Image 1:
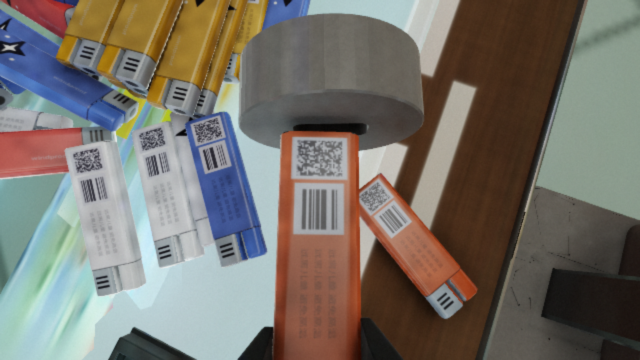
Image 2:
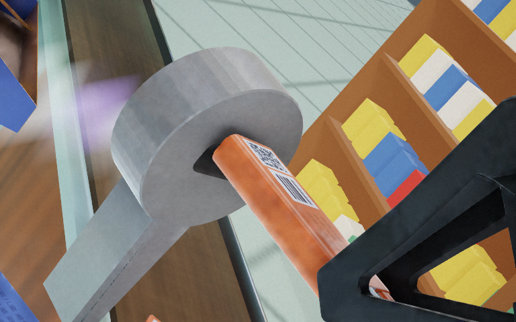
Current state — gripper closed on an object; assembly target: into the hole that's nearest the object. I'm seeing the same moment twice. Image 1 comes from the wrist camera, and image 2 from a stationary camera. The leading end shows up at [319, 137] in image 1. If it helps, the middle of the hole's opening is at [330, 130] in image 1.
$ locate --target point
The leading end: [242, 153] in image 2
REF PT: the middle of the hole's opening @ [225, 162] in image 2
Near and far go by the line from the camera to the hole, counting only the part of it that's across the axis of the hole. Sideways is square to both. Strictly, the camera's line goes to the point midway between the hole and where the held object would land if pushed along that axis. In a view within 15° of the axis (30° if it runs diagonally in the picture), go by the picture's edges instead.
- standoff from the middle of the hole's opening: 5.4 mm
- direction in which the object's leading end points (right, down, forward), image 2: [-0.52, -0.64, 0.57]

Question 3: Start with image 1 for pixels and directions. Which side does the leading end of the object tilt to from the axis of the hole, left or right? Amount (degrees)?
right, 1 deg

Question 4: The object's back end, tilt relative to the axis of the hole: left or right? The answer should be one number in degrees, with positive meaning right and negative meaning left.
-1

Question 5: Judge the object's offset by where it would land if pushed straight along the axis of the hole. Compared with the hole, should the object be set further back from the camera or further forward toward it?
Further back

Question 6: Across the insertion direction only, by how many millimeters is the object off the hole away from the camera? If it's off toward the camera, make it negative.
-8.6 mm
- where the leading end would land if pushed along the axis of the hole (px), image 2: [234, 142]

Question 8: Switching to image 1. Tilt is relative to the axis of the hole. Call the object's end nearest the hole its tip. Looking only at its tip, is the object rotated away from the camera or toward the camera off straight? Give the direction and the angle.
Away from the camera, 2°
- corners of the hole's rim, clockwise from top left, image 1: [291, 124], [370, 122], [365, 135], [295, 136]
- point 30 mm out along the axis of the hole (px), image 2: [270, 225]
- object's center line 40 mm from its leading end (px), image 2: [308, 236]

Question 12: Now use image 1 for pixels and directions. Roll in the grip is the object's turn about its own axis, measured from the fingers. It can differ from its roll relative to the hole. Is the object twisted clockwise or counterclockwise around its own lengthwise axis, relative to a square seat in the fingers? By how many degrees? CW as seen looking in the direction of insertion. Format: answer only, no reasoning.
clockwise, 2 deg
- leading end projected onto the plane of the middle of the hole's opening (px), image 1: [319, 121]

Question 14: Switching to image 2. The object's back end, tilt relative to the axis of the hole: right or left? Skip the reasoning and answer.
right

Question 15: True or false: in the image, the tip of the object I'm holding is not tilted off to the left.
False
